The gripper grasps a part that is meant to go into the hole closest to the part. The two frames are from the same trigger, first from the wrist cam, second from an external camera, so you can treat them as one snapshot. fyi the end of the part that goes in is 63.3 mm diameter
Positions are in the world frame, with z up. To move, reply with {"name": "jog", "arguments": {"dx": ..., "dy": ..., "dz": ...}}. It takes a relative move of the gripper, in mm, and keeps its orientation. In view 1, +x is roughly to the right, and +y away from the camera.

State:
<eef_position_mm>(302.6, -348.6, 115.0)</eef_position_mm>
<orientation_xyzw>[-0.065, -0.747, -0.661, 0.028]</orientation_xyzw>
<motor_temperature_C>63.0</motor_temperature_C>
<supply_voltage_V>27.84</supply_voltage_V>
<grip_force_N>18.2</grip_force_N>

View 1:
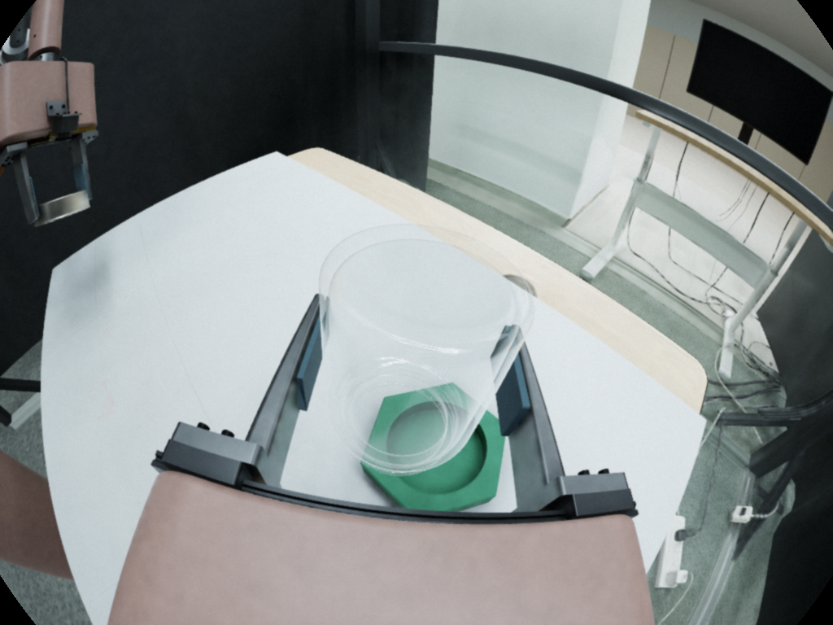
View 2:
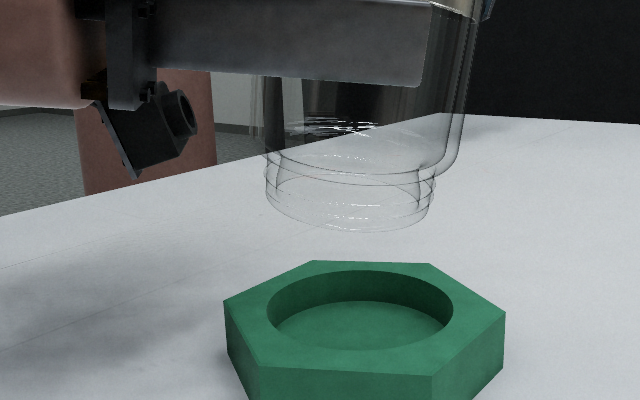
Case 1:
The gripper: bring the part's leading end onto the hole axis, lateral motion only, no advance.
{"name": "jog", "arguments": {"dx": 25.0, "dy": 0.2, "dz": 0.0}}
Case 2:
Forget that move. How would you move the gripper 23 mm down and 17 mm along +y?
{"name": "jog", "arguments": {"dx": 0.0, "dy": 17.0, "dz": -23.0}}
